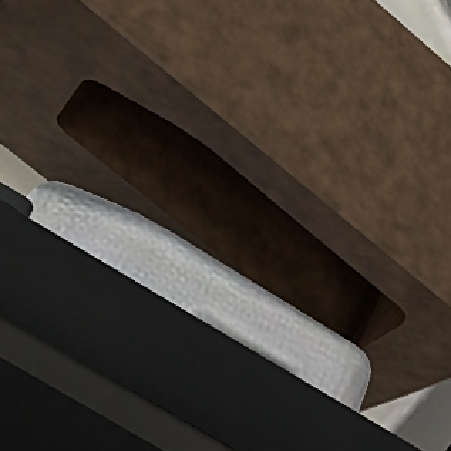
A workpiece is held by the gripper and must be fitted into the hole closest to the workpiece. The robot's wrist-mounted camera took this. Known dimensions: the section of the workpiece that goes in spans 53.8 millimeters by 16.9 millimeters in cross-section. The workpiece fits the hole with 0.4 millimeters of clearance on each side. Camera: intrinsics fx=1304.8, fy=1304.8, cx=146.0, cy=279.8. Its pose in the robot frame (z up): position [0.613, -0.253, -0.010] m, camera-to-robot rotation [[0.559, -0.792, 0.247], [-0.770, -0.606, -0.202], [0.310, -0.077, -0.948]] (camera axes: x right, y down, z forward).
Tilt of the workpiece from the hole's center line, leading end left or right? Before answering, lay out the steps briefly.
Leading end at [201, 281]
10 mm back along its center line: [175, 338]
If it were straight, that would be at [170, 336]
The difference has a component of 6.1 px right
At about 7.42 px/mm, that's 6.1 / 7.42 = 0.8 mm
Its back end leans asin(0.8 / 10) = 5° that way, so its leading end points left
Final answer: Left
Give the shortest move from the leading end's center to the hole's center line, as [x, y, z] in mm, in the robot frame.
[2.7, 3.3, 9.1]
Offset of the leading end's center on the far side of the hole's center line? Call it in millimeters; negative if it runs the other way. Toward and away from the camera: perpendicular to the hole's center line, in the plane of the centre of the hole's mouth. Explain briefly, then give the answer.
Leading end at [201, 281], hole at [232, 219]
Gap along the axis ≈ 4.8 mm
Pushed straight in, it lands at [216, 256]
Its miss has a component of 40.3 px away from the camera
Scale that way ≈ 4.04 px/mm
Offset = 40.3 / 4.04 = 10.0 mm
Final answer: 10.0
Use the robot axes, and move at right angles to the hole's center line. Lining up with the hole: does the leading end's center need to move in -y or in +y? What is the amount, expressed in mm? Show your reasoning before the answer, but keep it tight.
Move right ≈ -0.6 mm, along [0.08, -0.96, 0.26]
Move away from the camera ≈ -10.0 mm, along [-0.27, -0.27, -0.92]
y: -0.6 × -0.96 + -10.0 × -0.27 = 3.3 mm
Final answer: 3.3 mm +y
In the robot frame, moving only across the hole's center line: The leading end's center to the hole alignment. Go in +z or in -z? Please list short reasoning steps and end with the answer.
Move right ≈ -0.6 mm, along [0.08, -0.96, 0.26]
Move away from the camera ≈ -10.0 mm, along [-0.27, -0.27, -0.92]
z: -0.6 × 0.26 + -10.0 × -0.92 = 9.0 mm
Final answer: +z
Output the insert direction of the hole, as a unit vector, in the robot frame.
[0.96, 0.00, -0.28]
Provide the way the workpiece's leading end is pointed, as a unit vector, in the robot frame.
[0.95, 0.08, -0.31]
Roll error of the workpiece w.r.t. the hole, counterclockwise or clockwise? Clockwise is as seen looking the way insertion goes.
Counterclockwise
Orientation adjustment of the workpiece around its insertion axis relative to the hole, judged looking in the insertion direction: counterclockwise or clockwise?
clockwise
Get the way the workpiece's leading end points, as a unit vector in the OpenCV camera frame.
[0.37, -0.77, 0.51]
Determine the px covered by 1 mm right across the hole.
7.5
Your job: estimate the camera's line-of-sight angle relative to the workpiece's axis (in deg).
58
